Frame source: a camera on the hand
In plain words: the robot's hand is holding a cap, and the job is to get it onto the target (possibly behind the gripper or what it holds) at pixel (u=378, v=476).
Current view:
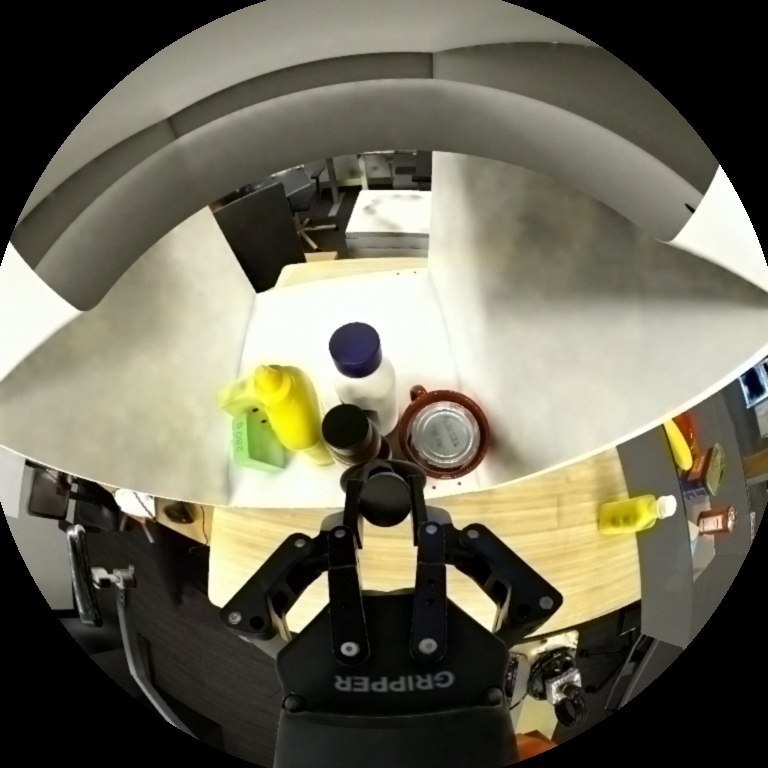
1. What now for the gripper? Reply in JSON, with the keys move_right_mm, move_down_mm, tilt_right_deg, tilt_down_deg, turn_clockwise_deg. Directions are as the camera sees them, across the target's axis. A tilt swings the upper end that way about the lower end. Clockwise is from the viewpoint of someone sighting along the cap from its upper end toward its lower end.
{"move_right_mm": -4.9, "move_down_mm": -13.2, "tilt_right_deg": -3, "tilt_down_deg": -9, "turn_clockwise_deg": 0}
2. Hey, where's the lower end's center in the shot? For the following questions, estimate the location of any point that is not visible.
(385,495)
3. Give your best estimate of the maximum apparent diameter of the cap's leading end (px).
48 px
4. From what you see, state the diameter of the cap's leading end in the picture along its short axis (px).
46 px
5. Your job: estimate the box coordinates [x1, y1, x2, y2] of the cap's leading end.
[362, 472, 409, 518]
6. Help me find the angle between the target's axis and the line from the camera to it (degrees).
9°
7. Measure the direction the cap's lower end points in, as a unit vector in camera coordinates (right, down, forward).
[0.02, 0.29, 0.96]
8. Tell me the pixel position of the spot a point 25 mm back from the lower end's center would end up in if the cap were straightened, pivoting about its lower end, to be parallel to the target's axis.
(382,493)
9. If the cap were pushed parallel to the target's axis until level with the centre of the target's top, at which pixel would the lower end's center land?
(386,495)
